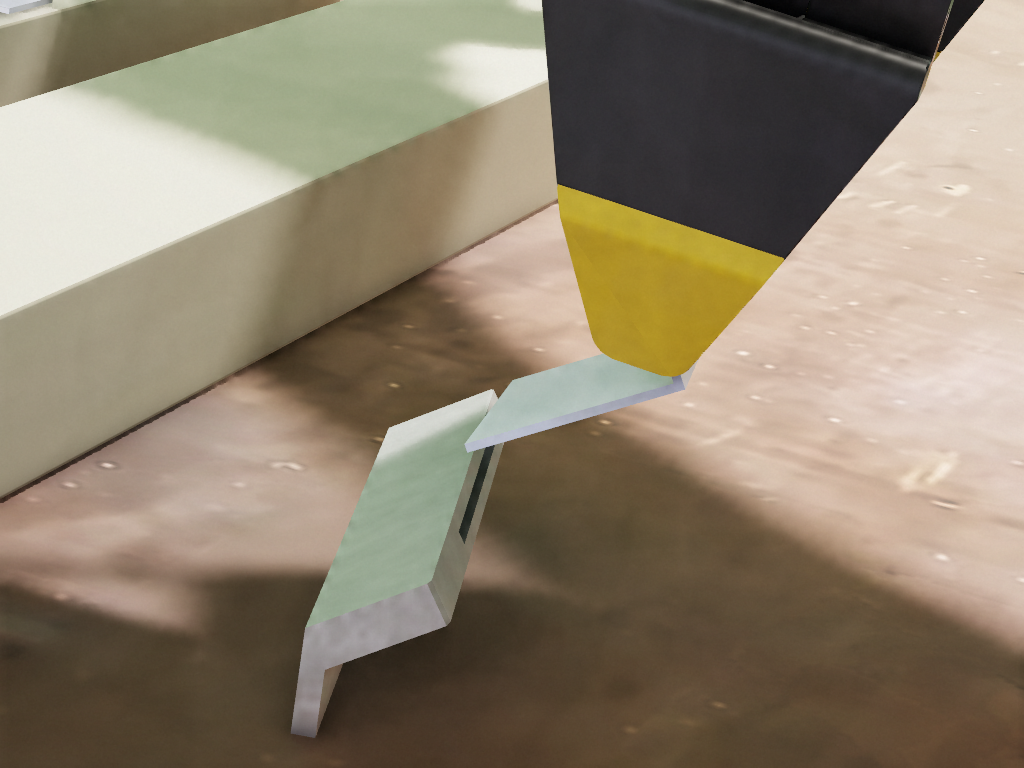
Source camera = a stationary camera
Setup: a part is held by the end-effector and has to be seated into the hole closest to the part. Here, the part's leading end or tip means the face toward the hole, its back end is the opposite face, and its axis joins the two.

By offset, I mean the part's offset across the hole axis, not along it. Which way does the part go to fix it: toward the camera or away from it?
Away from the camera, 7.8 mm.
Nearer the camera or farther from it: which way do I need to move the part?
Farther from it.
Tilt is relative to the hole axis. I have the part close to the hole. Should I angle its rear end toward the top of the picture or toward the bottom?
Top
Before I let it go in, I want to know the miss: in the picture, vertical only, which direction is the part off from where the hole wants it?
Up
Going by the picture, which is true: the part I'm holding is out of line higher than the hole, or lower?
higher
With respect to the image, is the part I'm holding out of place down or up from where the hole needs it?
up
